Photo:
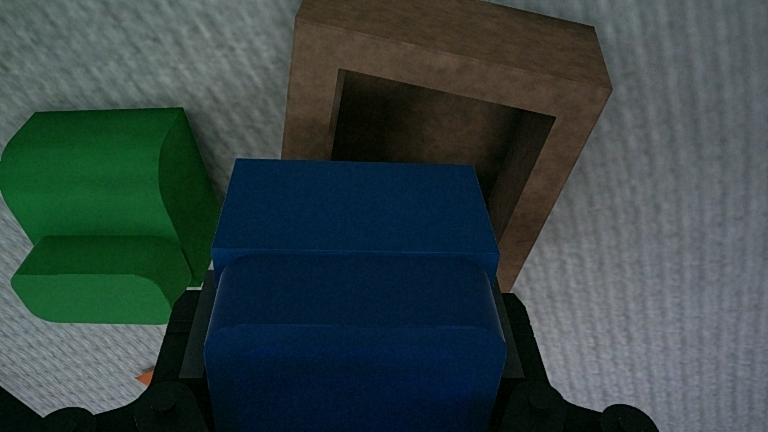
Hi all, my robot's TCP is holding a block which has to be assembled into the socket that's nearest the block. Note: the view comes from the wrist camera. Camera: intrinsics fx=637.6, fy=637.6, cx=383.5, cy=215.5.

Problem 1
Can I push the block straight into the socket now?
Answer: No. Tilt the block's back end 8° to the left and 7° away from the viewer, pivoting on its leading end. Twist it 8° clockwise, as seen from its back end. Shift the block 18 mm to the right and 6 mm toward the viewer. Then guide it straight in.
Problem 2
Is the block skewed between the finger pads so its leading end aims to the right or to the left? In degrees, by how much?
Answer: 0°
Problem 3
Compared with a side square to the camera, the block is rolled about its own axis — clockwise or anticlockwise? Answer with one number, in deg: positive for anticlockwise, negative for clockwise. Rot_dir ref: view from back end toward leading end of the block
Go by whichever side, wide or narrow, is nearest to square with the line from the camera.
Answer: -2
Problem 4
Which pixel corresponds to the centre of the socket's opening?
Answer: (422, 176)
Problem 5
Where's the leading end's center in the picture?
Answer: (352, 253)
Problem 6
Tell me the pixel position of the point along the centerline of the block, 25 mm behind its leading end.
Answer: (352, 314)
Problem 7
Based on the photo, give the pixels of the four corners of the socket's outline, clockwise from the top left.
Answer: (338, 67), (556, 116), (489, 263), (313, 226)
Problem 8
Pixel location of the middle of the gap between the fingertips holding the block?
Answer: (351, 297)
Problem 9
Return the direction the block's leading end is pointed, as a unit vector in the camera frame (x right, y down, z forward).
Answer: [-0.05, -0.59, 0.81]
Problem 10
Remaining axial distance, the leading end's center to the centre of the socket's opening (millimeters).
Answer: 32 mm
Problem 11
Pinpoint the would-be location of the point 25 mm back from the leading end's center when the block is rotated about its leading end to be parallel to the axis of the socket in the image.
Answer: (339, 321)
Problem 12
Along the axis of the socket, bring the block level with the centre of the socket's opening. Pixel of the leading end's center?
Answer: (366, 183)
